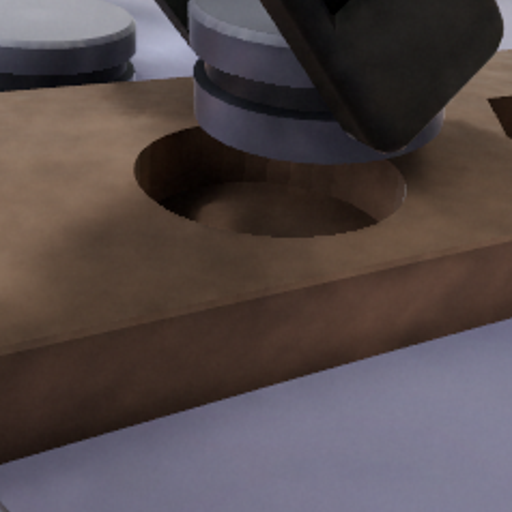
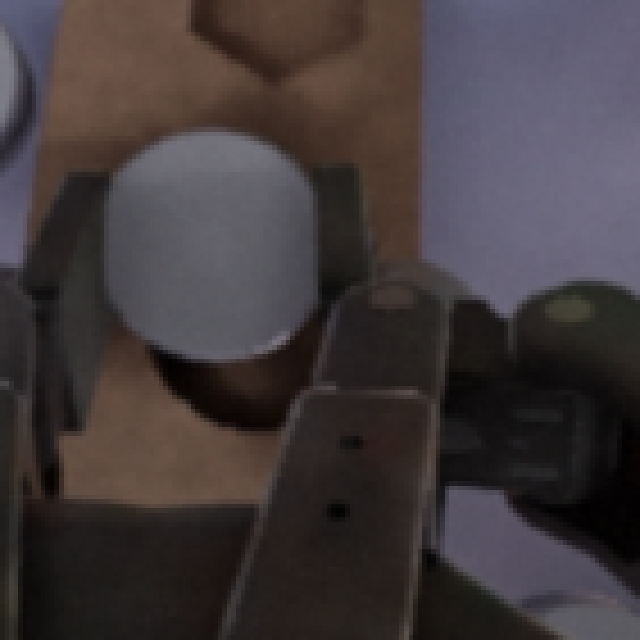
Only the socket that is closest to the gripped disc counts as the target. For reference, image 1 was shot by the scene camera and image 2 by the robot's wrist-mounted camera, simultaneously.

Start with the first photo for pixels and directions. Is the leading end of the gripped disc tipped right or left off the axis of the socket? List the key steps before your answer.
Leading end at (318, 117)
10 mm back along its center line: (322, 45)
If it were straight, that would be at (326, 44)
The difference has a component of 4.8 px left
At about 7.69 px/mm, that's 4.8 / 7.69 = 0.6 mm
Its top leans asin(0.6 / 10) = 3° that way, so its leading end points right
=> Right

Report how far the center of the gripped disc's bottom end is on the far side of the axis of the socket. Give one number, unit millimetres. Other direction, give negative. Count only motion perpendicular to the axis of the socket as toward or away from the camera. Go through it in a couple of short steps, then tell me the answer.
Leading end at (318, 117), socket at (272, 172)
Gap along the axis ≈ 4.4 mm
Pushed straight in, it lands at (315, 146)
Its miss has a component of 29.9 px farther from the camera
Scale that way ≈ 2.96 px/mm
Offset = 29.9 / 2.96 = 10.1 mm
=> 10.1

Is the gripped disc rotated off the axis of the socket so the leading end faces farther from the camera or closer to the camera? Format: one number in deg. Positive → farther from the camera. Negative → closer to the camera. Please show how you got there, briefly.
If it were straight, the gripped disc would be seen about 70° from end-on
It's seen about 67° from end-on
Its top leans 70 - 67 = 3° closer to the camera, so its leading end points farther from the camera
=> 3

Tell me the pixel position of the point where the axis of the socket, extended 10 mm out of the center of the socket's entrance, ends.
(278, 98)

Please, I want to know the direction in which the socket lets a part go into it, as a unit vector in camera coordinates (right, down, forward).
[-0.10, 0.85, 0.51]

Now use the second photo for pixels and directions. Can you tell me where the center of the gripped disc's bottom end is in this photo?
(221, 254)

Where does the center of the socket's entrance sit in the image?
(255, 322)

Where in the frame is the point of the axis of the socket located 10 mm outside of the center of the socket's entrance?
(251, 314)

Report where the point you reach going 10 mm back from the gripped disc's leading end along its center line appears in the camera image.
(214, 247)

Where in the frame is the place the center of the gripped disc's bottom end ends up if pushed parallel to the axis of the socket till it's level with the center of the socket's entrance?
(223, 259)

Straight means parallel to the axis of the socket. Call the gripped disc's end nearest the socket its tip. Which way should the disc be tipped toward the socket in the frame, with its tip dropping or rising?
dropping

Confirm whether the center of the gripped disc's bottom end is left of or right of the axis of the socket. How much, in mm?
5.3 mm left

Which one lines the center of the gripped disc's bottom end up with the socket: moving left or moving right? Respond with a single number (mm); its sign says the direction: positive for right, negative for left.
5.3
